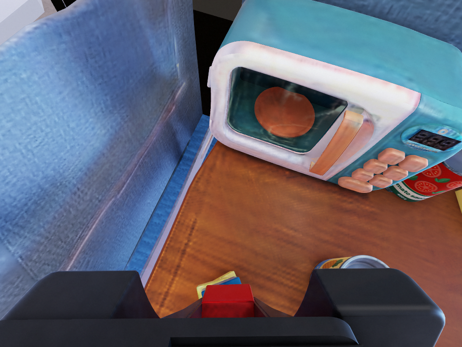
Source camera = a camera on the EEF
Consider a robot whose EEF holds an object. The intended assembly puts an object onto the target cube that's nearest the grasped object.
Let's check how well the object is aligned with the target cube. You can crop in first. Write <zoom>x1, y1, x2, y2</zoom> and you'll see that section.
<zoom>160, 227, 280, 347</zoom>
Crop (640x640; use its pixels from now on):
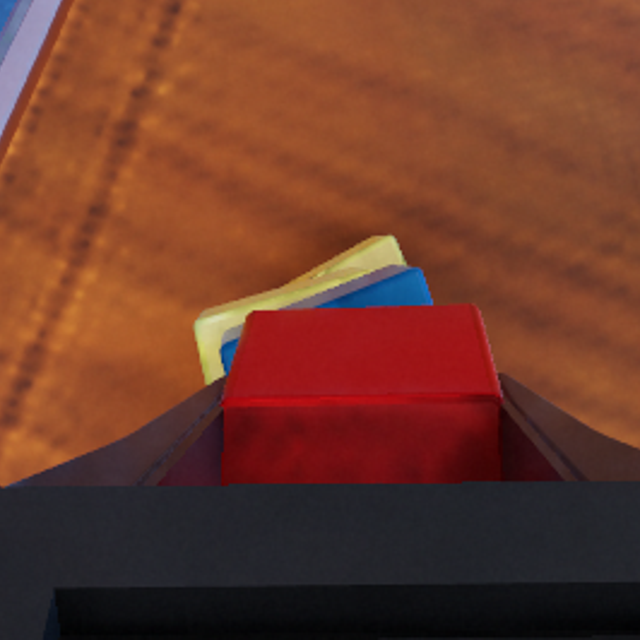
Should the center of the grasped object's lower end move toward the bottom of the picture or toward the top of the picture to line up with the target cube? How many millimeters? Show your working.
Leading end at (364, 429), target cube at (356, 420)
Gap along the axis ≈ 7.0 mm
Pushed straight on, it lands at (359, 421)
Its miss has a component of 1.2 px toward the bottom of the picture
Scale that way ≈ 8.83 px/mm
Offset = 1.2 / 8.83 = 0.1 mm
So: Up, 0.1 mm
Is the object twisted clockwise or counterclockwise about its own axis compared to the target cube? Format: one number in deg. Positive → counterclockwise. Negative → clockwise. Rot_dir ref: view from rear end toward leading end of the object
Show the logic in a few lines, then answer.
Across its leading end, its midline runs from (243, 431) to (484, 427)
Matched to the target cube, that would run from (250, 472) to (476, 386)
So it's rolled about 18° clockwise
So: -18
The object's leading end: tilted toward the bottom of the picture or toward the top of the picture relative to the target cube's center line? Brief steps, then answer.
Leading end at (364, 429)
10 mm back along its center line: (363, 466)
If it were straight, that would be at (372, 441)
The difference has a component of 26.0 px toward the bottom of the picture
At about 9.89 px/mm, that's 26.0 / 9.89 = 2.6 mm
Its rear end leans asin(2.6 / 10) = 15° that way, so its leading end points toward the top of the picture
So: Up
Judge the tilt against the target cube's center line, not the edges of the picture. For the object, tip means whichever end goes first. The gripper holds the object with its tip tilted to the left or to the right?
The tip is tilted to the right.
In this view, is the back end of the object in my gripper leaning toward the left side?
Yes
